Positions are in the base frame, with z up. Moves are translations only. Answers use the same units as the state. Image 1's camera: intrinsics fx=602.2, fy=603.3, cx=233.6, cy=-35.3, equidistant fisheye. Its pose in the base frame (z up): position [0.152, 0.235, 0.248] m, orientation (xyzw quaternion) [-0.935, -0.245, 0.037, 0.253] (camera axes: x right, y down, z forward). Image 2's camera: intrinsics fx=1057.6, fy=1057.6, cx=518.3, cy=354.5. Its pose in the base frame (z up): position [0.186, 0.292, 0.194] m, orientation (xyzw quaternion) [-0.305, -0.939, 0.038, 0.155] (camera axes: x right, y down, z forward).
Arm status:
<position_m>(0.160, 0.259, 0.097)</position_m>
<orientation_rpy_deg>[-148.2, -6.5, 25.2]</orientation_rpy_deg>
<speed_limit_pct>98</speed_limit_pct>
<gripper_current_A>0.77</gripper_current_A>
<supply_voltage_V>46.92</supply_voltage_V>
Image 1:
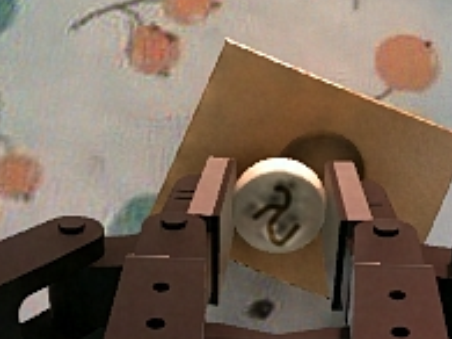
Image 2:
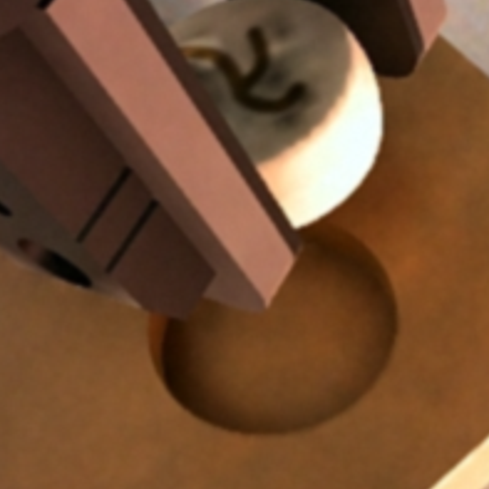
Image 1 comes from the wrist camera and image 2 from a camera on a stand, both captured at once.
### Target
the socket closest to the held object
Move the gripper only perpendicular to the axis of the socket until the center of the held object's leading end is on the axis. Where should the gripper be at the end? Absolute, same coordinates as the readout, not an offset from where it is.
(0.169, 0.267, 0.100)
